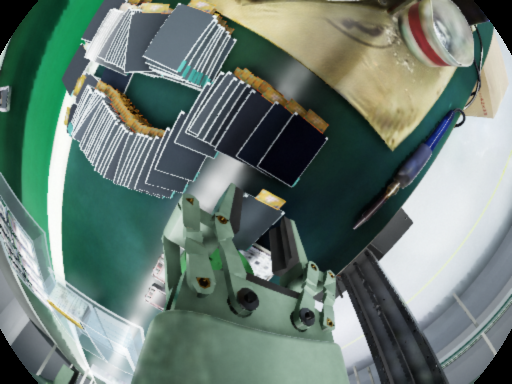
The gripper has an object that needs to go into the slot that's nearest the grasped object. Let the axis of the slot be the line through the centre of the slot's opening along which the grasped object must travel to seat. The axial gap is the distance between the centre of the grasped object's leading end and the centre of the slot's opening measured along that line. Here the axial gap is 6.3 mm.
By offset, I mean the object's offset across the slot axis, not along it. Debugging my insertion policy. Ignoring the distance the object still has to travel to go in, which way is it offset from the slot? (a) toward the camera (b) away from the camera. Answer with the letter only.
b
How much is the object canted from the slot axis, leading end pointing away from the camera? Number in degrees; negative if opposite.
6
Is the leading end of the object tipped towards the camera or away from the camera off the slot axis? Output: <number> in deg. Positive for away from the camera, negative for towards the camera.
6
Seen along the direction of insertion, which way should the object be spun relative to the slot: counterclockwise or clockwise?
It should be spun clockwise.
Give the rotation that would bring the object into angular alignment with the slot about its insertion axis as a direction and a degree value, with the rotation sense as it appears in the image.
clockwise 19 deg
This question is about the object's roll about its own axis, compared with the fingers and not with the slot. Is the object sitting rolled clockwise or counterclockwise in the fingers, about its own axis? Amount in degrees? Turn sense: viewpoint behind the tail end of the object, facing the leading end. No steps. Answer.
13° counterclockwise
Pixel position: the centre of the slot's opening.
(222, 266)
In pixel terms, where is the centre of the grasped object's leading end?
(228, 245)
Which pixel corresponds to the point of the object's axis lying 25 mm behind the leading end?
(242, 230)
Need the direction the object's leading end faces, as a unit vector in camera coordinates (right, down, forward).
[-0.59, 0.70, 0.40]
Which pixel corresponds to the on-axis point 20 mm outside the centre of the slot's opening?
(234, 252)
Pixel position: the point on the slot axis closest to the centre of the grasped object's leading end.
(226, 262)
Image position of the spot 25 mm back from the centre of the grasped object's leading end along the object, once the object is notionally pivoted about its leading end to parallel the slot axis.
(242, 228)
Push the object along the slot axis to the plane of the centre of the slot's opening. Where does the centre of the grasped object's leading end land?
(224, 249)
